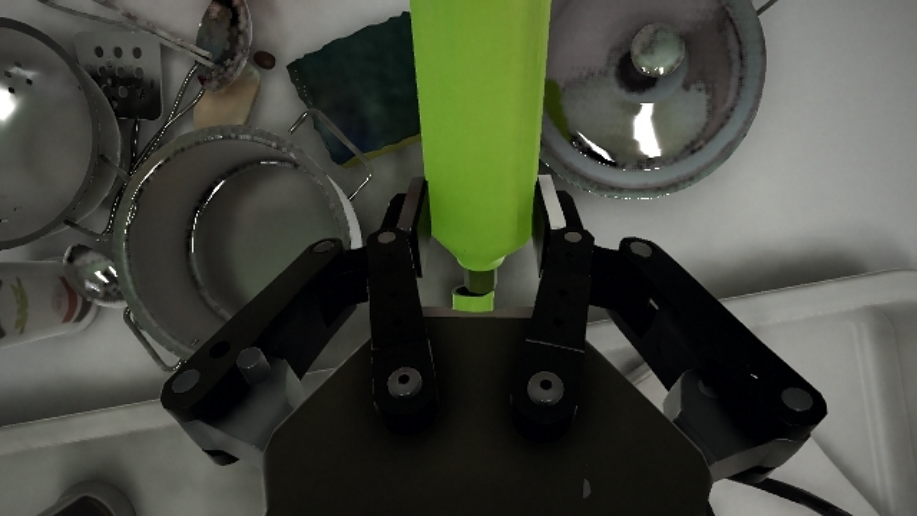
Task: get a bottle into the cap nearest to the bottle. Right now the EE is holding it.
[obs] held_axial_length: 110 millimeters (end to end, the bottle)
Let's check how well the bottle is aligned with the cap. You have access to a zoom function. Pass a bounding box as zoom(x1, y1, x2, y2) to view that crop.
zoom(430, 200, 590, 360)
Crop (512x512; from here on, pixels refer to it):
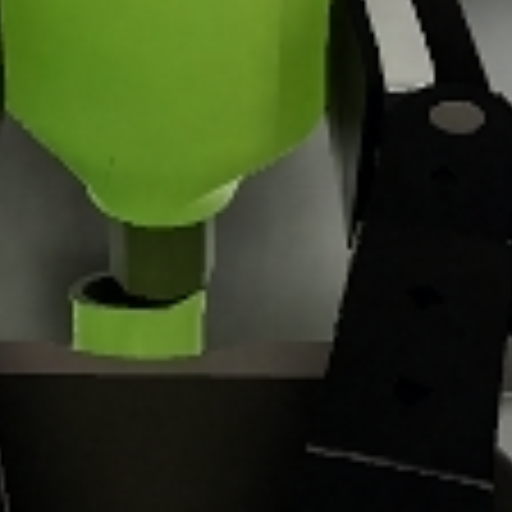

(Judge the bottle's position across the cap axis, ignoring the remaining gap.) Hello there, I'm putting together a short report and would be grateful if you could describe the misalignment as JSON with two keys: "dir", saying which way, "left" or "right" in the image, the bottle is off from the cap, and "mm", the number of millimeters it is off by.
{"dir": "right", "mm": 3.5}

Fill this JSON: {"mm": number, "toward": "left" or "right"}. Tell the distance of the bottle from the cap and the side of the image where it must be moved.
{"mm": 3.5, "toward": "left"}

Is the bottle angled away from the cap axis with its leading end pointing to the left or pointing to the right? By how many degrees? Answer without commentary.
0°

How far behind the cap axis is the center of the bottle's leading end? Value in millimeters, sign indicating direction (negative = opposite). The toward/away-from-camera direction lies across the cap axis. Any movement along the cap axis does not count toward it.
-3.3

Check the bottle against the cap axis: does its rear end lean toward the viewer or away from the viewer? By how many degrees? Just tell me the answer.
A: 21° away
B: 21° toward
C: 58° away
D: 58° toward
B

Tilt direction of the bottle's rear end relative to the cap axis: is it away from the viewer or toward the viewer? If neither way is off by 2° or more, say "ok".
toward
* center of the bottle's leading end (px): (162, 267)
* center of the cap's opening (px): (137, 289)
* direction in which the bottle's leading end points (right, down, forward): [0.04, 0.82, 0.57]
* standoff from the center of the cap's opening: 4.3 mm
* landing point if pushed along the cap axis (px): (162, 297)
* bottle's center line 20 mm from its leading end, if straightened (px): (161, 126)
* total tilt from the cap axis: 21°
